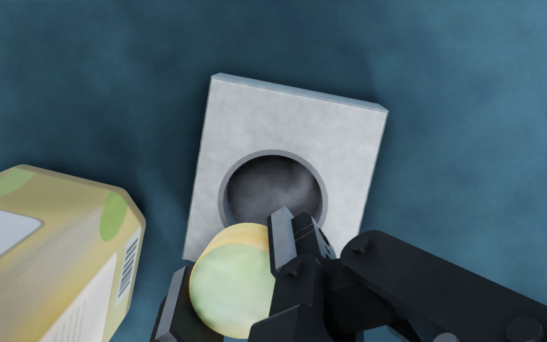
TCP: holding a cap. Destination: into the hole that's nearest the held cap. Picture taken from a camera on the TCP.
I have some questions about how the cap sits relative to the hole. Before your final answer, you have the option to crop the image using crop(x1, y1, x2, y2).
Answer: crop(110, 72, 380, 342)
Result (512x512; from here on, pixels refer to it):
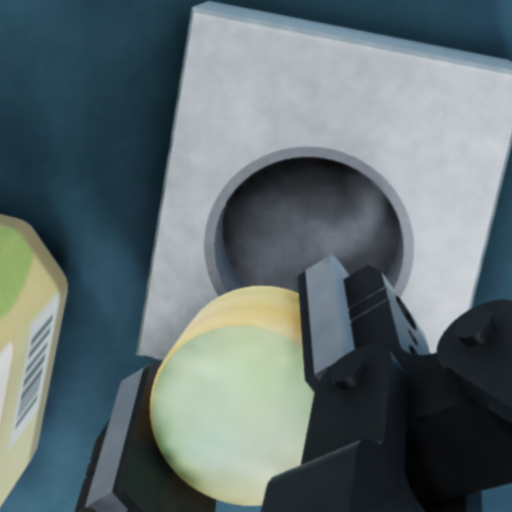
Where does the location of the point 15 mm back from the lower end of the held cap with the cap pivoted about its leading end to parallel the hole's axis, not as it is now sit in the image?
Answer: (258, 409)
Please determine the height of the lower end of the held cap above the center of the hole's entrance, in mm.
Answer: 10
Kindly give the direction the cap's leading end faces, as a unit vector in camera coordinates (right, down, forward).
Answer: [0.10, -0.18, 0.98]
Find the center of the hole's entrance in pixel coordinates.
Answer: (308, 249)
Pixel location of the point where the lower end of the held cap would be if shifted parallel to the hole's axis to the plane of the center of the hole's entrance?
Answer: (269, 349)
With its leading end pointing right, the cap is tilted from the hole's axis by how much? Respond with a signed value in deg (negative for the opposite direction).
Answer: +4
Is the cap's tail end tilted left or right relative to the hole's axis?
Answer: Left
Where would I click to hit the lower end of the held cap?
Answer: (265, 371)
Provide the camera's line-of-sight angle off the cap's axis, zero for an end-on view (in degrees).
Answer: 22
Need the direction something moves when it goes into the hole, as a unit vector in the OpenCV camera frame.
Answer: [0.04, -0.23, 0.97]
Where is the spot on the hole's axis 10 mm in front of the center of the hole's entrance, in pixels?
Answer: (306, 266)
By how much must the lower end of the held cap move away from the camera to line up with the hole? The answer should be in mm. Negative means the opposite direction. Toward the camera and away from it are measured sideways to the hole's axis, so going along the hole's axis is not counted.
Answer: -21
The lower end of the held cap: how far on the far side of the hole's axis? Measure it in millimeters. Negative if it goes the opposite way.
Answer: +21
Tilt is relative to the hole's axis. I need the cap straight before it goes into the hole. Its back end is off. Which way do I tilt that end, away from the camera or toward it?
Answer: Away from the camera.
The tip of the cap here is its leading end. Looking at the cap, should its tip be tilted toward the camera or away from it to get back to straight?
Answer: toward
